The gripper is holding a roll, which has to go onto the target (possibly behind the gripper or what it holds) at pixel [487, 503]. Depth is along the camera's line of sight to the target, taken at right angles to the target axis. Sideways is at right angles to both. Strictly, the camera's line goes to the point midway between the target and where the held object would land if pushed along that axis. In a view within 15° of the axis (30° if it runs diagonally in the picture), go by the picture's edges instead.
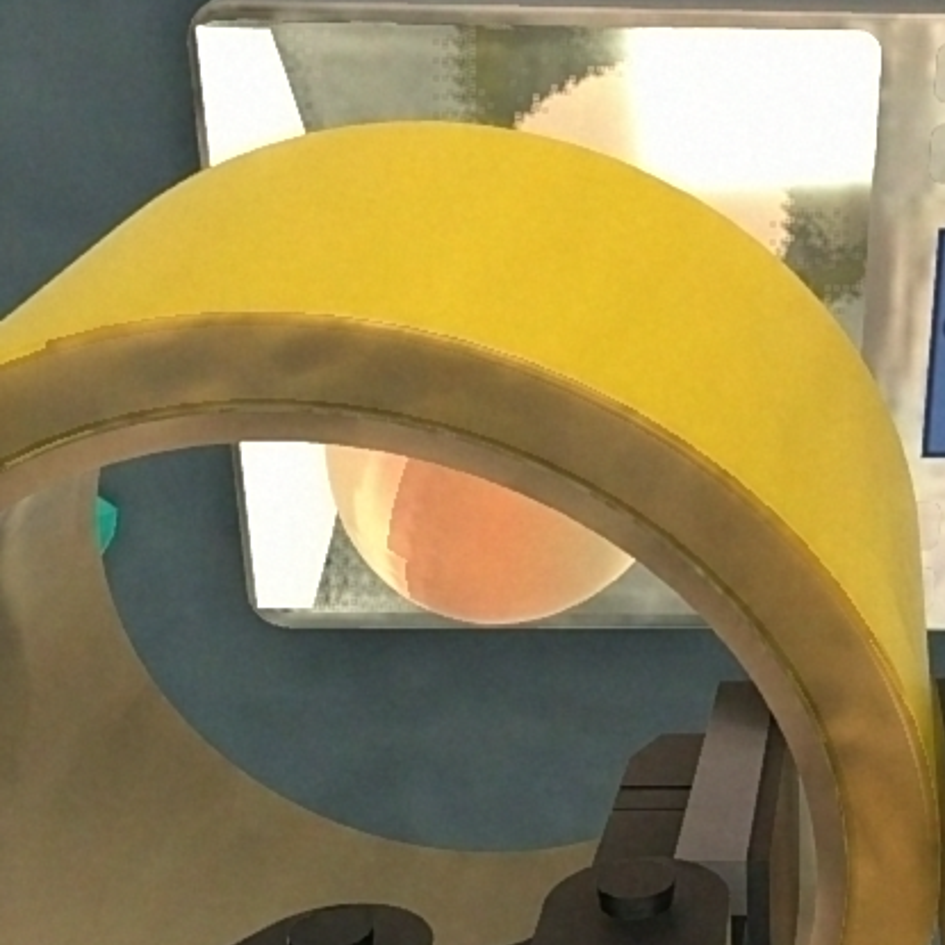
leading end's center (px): (465, 560)
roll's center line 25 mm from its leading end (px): (411, 689)
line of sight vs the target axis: 32°
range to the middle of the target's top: 21.9 cm
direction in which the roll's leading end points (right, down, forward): [-0.01, -0.38, 0.93]
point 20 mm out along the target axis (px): (457, 592)
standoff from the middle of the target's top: 2.2 cm
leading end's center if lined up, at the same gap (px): (455, 600)
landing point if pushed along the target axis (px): (496, 466)
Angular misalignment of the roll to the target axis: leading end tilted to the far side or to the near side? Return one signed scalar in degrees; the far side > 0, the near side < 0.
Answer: 1
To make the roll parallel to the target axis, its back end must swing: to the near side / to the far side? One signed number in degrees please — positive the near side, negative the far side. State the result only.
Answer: -1
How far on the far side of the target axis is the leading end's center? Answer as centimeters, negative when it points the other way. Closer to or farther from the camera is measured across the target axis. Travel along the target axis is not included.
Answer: -0.6
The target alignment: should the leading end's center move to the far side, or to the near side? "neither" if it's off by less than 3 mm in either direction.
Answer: far side
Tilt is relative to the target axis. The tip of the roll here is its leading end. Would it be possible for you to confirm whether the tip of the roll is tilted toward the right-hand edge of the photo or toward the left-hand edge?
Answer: It is tilted toward the right-hand edge.
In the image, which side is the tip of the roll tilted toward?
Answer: Right
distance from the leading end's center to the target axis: 0.6 cm
